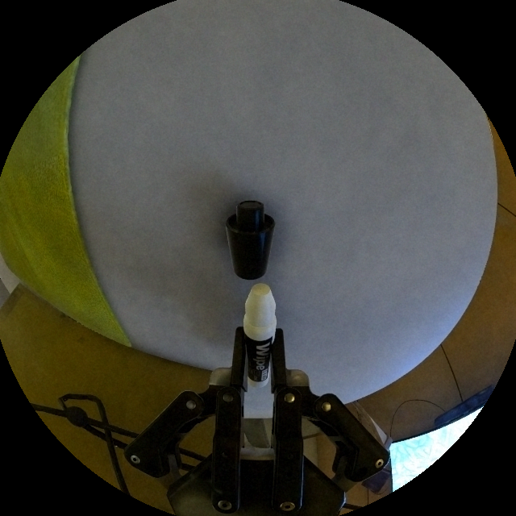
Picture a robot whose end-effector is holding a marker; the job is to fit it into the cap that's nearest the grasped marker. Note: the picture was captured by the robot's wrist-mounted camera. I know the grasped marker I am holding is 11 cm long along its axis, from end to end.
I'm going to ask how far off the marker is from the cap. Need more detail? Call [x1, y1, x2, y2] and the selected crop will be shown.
[180, 230, 310, 360]
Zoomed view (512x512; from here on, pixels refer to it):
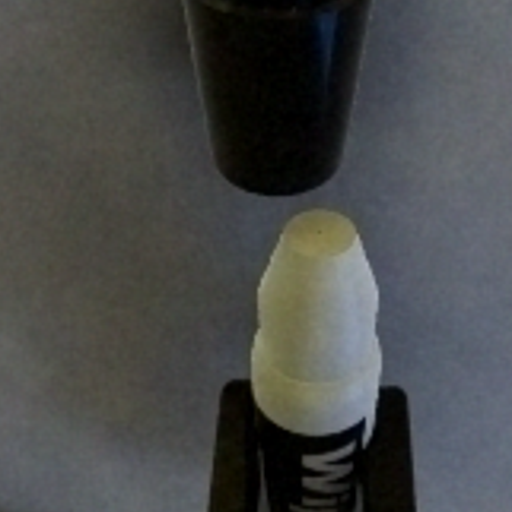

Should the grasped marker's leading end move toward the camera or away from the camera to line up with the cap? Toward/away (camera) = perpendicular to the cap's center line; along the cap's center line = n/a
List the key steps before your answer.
Leading end at [320, 232], cap at [277, 149]
Gap along the axis ≈ 5.0 mm
Pushed straight in, it lands at [322, 200]
Its miss has a component of 49.5 px toward the camera
Scale that way ≈ 6.1 px/mm
Offset = 49.5 / 6.1 = 8.1 mm
Answer: Away

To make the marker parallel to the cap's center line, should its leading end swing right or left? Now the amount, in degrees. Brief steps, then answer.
Leading end at [320, 232]
50 mm back along its center line: [312, 459]
If it were straight, that would be at [307, 436]
The difference has a component of 5.4 px right
At about 6.23 px/mm, that's 5.4 / 6.23 = 0.9 mm
Its rear end leans asin(0.9 / 50) = 1° that way, so its leading end points left
Answer: 1 deg right

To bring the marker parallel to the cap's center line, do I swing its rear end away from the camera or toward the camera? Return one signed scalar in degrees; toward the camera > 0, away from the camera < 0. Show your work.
Leading end at [320, 232]
50 mm back along its center line: [312, 459]
If it were straight, that would be at [307, 436]
The difference has a component of 23.1 px toward the camera
At about 5.38 px/mm, that's 23.1 / 5.38 = 4.3 mm
Its rear end leans asin(4.3 / 50) = 5° that way, so its leading end points away from the camera
Answer: -5

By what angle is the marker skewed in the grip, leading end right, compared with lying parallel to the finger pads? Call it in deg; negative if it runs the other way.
0
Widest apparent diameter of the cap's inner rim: 128 px
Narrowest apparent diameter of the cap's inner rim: 83 px
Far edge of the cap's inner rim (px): [280, 110]
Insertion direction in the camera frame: [0.03, -0.79, -0.61]
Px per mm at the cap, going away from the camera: 5.7
